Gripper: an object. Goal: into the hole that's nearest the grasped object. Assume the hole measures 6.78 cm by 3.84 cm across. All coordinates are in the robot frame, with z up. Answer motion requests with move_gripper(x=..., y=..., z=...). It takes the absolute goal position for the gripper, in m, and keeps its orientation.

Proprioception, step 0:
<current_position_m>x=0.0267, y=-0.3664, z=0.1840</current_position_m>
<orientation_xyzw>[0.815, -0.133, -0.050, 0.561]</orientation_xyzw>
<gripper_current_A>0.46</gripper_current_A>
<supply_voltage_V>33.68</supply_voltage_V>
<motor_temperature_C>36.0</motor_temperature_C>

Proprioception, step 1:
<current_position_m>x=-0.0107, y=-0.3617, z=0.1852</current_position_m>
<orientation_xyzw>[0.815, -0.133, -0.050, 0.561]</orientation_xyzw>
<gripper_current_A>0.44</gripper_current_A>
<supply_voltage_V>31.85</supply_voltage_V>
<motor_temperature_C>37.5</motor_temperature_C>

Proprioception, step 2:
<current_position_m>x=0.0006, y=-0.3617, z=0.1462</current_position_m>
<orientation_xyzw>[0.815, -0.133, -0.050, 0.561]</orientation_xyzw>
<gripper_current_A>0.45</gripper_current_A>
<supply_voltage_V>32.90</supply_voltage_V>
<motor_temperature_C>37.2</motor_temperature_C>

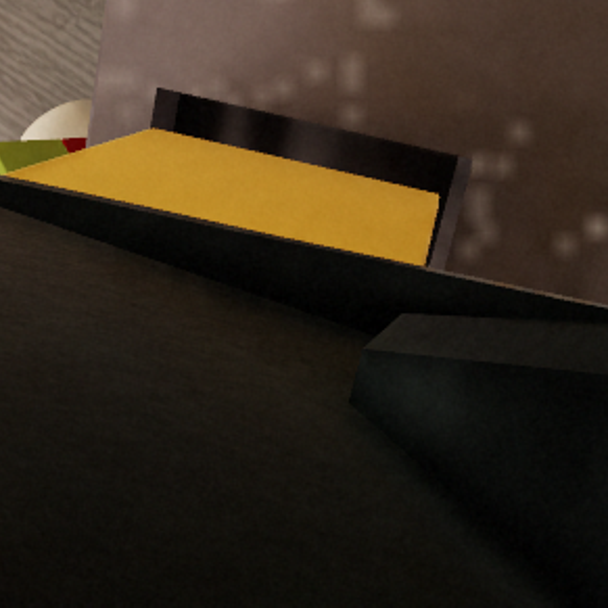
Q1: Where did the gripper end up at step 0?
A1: x=0.0267, y=-0.3664, z=0.1840
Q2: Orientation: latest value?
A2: [0.815, -0.133, -0.050, 0.561]
